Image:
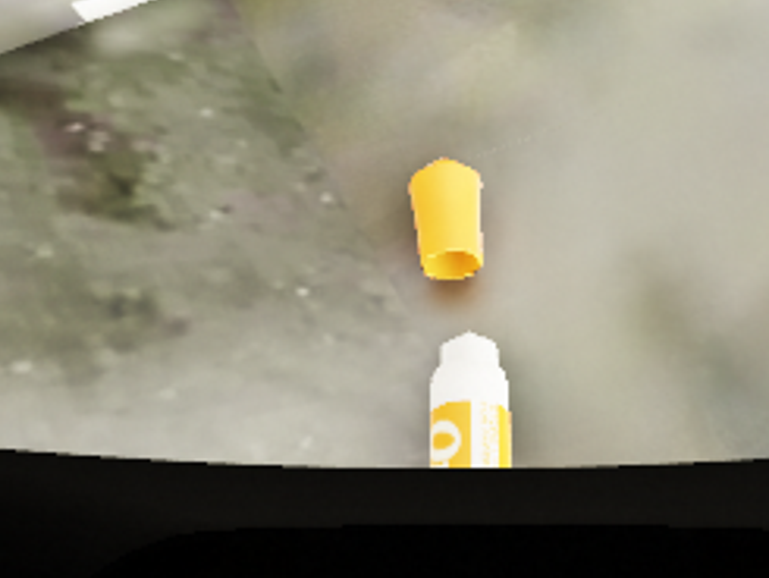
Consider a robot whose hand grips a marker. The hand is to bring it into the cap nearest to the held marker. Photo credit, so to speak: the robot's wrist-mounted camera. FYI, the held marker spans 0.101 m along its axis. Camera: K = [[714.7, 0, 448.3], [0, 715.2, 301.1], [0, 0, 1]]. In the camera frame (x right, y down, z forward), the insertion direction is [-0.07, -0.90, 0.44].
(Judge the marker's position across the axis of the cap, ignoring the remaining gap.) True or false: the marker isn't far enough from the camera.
True

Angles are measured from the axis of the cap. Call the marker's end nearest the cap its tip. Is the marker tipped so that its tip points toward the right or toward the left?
Its tip points toward the right.

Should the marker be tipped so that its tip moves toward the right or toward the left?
Its tip should move toward the left.

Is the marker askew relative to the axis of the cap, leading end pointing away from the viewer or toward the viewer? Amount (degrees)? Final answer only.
5° away

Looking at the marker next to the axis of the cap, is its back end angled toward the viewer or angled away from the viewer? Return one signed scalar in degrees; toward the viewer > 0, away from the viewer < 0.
5
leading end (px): x=468, y=333
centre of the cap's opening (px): x=451, y=264
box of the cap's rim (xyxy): [424, 250, 479, 277]
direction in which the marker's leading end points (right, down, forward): [0.00, -0.86, 0.50]
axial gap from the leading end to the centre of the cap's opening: 19.6 mm
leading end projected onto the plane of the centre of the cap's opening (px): x=461, y=258
